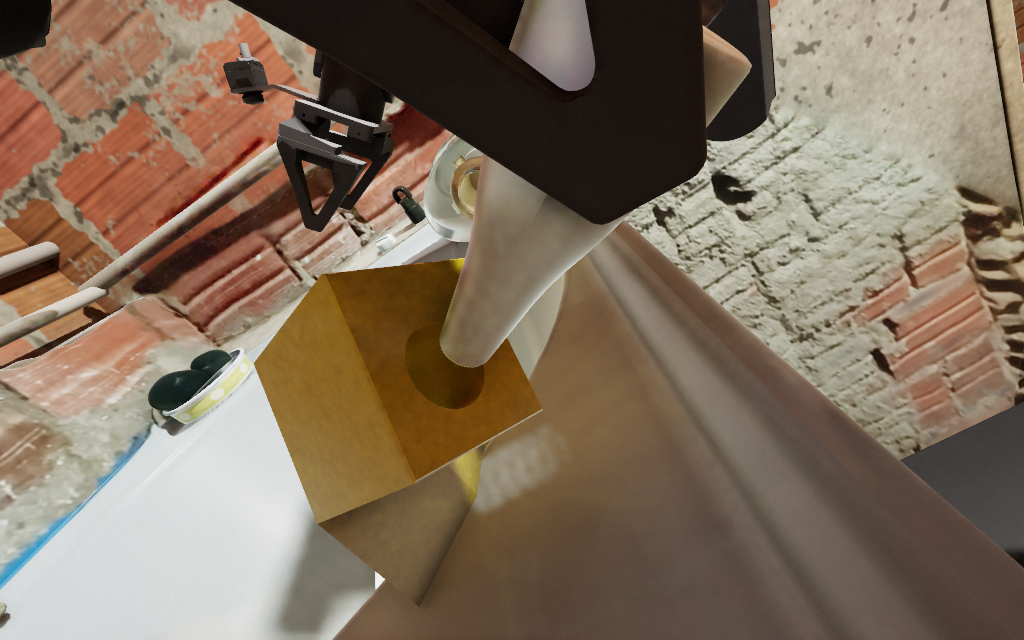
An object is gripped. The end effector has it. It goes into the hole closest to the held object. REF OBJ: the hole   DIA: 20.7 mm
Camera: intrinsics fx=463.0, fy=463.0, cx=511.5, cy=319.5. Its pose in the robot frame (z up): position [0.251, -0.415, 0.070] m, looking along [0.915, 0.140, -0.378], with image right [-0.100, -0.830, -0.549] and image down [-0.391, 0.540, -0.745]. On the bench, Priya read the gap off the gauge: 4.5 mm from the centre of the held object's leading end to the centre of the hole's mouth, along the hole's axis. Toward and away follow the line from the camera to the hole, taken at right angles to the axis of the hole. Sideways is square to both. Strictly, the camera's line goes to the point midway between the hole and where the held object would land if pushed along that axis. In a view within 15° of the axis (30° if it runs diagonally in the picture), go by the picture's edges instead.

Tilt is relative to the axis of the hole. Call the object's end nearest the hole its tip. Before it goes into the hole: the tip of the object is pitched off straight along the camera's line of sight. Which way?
Away from the lens

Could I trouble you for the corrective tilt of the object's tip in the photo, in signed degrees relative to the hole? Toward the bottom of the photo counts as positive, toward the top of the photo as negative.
-18°

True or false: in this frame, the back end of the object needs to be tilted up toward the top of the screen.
False

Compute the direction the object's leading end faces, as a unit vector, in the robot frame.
[0.37, 0.78, -0.51]

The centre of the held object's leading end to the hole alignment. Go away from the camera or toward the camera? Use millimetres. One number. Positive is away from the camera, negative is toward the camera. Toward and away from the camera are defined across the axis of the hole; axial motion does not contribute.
-3

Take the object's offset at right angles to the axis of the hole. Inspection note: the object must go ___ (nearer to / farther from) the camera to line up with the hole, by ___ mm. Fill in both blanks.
Nearer to, 3 mm

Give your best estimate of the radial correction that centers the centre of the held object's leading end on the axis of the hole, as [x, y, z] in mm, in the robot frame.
[-2.8, 1.6, 0.1]

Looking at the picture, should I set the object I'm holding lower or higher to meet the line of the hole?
lower

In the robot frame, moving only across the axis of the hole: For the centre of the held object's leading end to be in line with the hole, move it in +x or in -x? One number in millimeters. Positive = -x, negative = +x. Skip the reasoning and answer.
3
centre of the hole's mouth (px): x=447, y=363
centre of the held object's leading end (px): x=464, y=346
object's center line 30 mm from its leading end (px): x=521, y=242
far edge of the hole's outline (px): x=474, y=344
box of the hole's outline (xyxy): [405, 321, 484, 409]
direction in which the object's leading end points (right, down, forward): [-0.40, 0.65, 0.64]
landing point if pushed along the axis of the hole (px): x=453, y=354
